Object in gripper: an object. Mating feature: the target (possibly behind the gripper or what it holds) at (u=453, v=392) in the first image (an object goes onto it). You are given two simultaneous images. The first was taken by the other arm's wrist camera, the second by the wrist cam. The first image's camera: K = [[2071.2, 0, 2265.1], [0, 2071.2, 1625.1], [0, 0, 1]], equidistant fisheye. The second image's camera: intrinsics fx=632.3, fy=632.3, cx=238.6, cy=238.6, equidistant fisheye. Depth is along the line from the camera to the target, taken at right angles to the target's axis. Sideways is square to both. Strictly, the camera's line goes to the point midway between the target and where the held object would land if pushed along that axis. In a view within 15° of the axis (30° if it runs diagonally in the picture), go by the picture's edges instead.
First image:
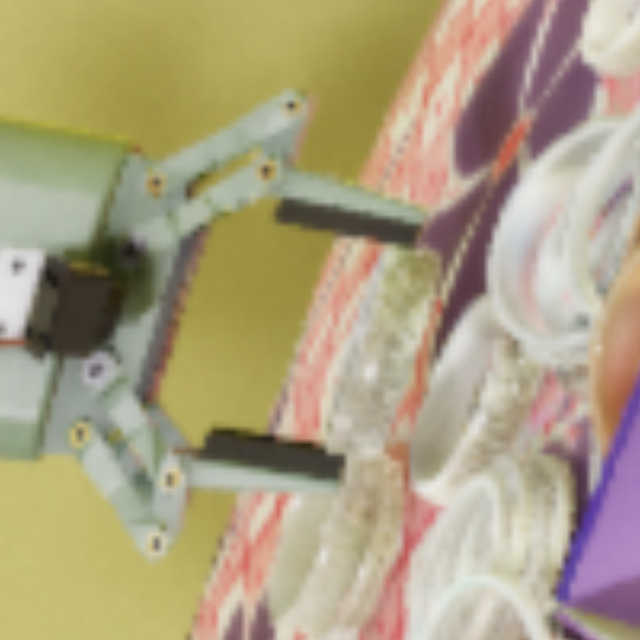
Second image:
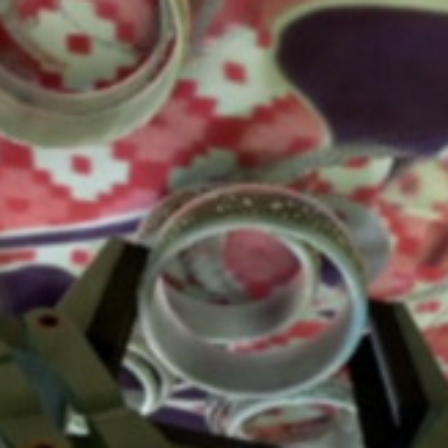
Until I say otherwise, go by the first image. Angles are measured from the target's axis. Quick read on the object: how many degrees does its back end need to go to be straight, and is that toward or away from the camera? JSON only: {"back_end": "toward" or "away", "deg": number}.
{"back_end": "toward", "deg": 12}
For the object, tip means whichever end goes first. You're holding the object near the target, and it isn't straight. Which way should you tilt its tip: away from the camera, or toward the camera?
away
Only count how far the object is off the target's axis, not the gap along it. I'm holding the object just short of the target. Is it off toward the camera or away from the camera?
It's off away from the camera.
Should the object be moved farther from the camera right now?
No
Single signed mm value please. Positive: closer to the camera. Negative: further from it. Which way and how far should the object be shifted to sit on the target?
20.1
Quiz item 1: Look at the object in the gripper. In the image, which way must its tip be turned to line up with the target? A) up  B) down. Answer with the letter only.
B
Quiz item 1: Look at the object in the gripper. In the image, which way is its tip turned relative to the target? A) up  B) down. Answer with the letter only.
A
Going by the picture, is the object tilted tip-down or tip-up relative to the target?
tip-up
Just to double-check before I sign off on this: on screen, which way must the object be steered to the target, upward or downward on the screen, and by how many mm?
Downward, 7.1 mm
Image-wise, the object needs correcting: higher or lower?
Lower
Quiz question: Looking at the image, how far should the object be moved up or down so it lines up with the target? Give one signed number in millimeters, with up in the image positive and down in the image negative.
-7.1 mm
